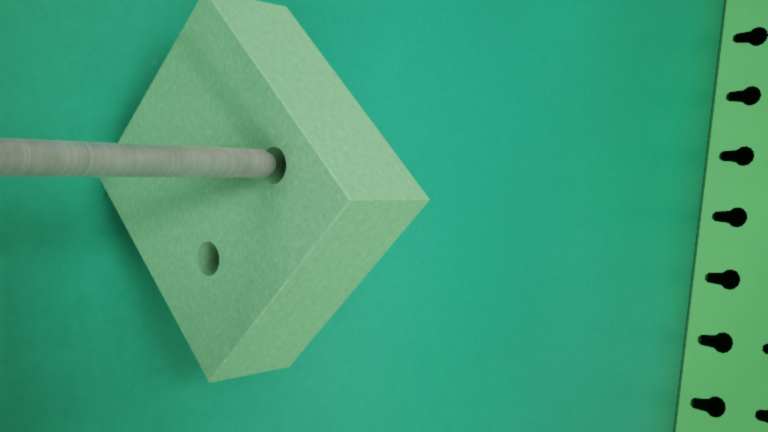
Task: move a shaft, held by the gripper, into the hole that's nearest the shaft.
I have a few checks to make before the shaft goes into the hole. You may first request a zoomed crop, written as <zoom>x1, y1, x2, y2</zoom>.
<zoom>170, 100, 310, 240</zoom>
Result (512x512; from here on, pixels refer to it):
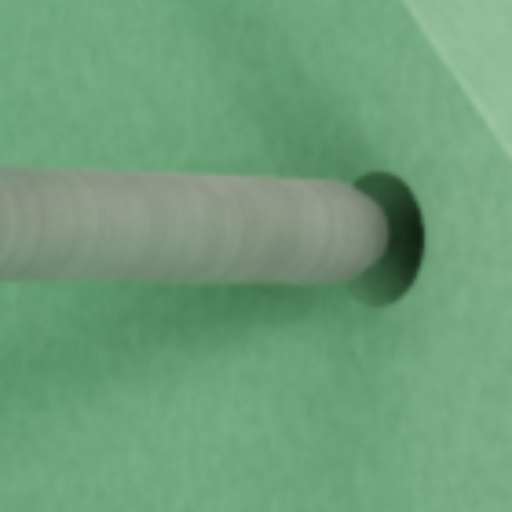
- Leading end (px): [361, 232]
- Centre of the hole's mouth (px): [377, 239]
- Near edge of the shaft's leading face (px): [394, 233]
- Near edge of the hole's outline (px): [424, 240]
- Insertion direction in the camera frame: [0.65, -0.02, 0.76]
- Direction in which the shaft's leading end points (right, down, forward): [0.52, -0.03, 0.85]
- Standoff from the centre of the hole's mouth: 2.3 mm
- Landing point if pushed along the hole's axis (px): [383, 233]
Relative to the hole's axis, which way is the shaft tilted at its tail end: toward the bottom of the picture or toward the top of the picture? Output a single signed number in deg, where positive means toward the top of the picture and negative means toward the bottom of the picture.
0
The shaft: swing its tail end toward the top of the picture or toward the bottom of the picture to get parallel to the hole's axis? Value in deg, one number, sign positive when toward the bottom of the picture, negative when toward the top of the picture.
0
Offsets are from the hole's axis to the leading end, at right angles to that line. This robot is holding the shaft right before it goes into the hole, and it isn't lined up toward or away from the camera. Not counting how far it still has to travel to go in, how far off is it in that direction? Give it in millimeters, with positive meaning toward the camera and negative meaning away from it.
+0.6 mm
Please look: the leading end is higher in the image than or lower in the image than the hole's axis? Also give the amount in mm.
Higher, 0.5 mm
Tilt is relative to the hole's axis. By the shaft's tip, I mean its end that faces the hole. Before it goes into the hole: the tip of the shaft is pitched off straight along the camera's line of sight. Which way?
Away from the lens
